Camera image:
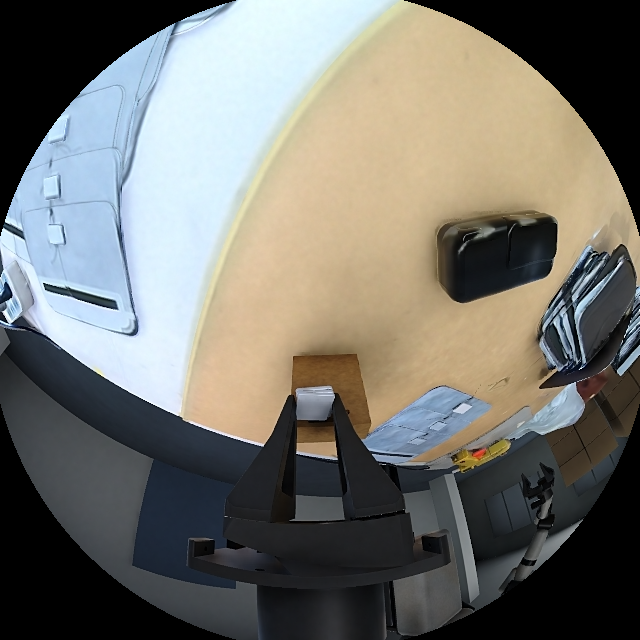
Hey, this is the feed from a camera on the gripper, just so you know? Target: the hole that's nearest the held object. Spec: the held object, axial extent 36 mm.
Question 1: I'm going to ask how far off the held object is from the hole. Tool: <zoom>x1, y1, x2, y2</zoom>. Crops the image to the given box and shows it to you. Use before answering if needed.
<zoom>260, 340, 370, 450</zoom>
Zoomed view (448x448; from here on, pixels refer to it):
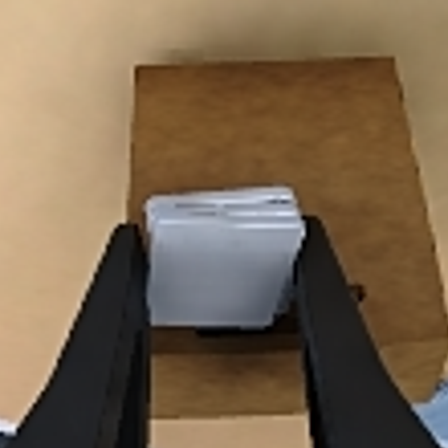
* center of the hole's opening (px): (281, 310)
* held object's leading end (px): (224, 313)
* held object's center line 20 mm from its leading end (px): (224, 257)
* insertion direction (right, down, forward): [0.00, 0.80, 0.60]
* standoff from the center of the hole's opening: 0.1 mm
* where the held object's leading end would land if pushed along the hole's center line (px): (224, 313)
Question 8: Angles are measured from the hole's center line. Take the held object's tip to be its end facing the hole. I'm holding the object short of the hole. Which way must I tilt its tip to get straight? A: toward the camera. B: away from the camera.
A
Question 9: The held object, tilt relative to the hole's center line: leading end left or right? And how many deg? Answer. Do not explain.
1 degree left
